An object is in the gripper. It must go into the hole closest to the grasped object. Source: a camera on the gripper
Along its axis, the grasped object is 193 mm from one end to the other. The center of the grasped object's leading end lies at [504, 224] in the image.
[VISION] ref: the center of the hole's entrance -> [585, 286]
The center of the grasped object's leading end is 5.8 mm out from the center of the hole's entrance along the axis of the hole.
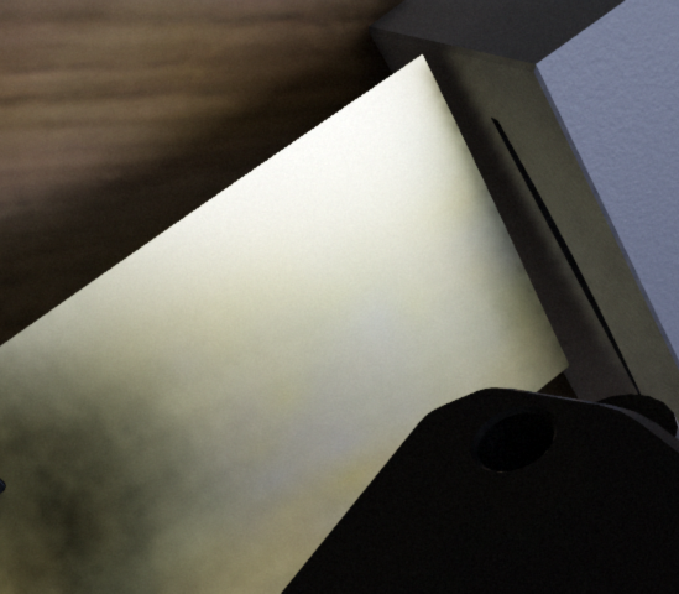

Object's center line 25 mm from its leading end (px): [411, 294]
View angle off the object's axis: 68 deg
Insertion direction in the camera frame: [0.81, -0.58, -0.01]
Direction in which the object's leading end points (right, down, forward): [0.80, -0.59, 0.15]
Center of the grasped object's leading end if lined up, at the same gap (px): [562, 303]
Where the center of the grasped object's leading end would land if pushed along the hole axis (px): [526, 208]
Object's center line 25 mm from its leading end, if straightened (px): [407, 293]
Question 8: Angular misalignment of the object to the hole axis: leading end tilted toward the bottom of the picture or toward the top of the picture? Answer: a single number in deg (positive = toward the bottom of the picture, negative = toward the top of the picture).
-2
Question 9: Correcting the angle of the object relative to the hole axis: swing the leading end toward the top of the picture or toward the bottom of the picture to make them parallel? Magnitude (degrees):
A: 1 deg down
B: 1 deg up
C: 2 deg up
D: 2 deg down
D
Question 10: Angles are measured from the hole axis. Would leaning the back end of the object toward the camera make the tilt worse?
Yes
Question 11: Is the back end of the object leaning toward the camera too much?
Yes
